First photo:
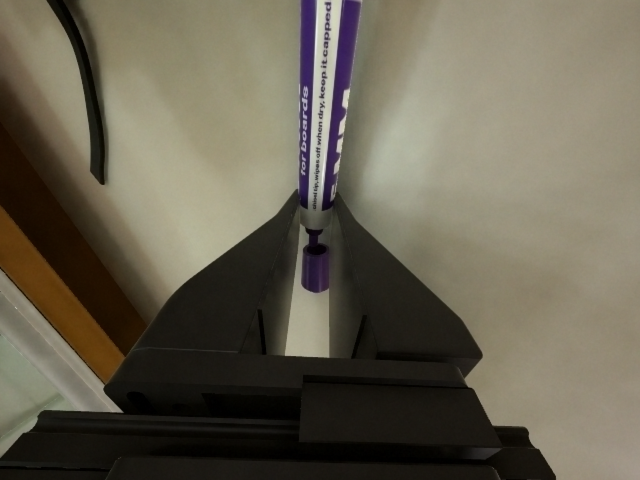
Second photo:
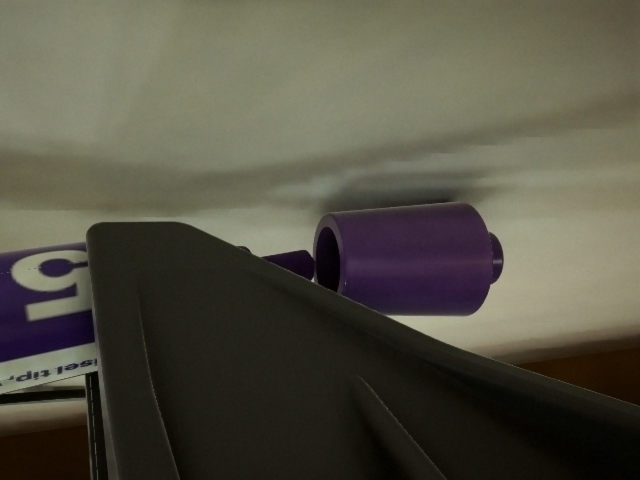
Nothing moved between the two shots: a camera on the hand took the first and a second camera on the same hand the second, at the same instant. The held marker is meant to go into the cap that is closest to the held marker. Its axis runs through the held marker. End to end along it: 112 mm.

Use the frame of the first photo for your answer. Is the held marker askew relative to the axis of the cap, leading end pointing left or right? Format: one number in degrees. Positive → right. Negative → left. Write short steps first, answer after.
Leading end at [312, 246]
50 mm back along its center line: [319, 159]
If it were straight, that would be at [312, 150]
The difference has a component of 6.9 px right
At about 2.36 px/mm, that's 6.9 / 2.36 = 2.9 mm
Its rear end leans asin(2.9 / 50) = 3° that way, so its leading end points left
=> -3
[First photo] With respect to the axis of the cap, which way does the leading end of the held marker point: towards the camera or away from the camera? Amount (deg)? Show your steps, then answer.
If it were straight, the held marker would be seen about 59° from end-on
It's seen about 44° from end-on
Its rear end leans 59 - 44 = 15° towards the camera, so its leading end points away from the camera
=> 15° away
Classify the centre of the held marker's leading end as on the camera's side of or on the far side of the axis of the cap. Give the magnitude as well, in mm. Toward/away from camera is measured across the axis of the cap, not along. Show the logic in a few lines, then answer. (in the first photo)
The first photo: leading end at [312, 246], cap at [316, 249]
The second photo: leading end at [316, 263], cap at [327, 263]
Let g be the gap along the axis, d the offset away from the first photo's camera, and s the offset to the right in the first photo
s ≈ -2.0 mm
In the first photo it looks 1.7 mm out along the axis: 0.85 g + 0.53 d + 0.01 s = 1.7
In the second photo it looks -0.1 mm across the axis (down is positive): -0.69 d - 0.72 s = -0.1
Solving: g = 0.6 mm, d = 2.2 mm
=> 2.2 mm to the far side
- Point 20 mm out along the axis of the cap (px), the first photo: [316, 215]
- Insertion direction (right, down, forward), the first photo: [-0.01, 0.87, 0.50]
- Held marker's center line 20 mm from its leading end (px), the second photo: [194, 286]
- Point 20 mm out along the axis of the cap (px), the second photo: [192, 268]
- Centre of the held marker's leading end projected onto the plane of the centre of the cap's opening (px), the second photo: [320, 263]
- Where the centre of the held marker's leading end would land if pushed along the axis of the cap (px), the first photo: [312, 247]
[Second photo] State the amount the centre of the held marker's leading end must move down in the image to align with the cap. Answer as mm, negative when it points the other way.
0.1
